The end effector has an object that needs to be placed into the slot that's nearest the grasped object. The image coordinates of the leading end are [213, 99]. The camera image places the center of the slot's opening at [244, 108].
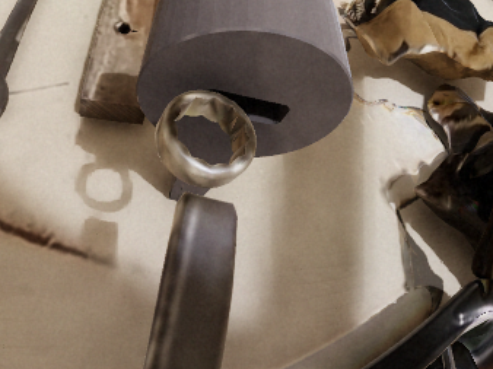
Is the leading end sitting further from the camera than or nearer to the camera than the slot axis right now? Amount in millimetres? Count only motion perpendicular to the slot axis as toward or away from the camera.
10.6 mm nearer
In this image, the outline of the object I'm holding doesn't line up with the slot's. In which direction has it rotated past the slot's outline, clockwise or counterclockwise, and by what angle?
Clockwise, 5°.
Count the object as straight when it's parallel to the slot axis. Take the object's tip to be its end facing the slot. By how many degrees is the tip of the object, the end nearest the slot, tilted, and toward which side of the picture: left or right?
5° to the right
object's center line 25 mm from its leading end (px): [194, 195]
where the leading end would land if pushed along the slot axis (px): [214, 82]
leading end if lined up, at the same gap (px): [244, 124]
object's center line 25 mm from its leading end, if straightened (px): [205, 196]
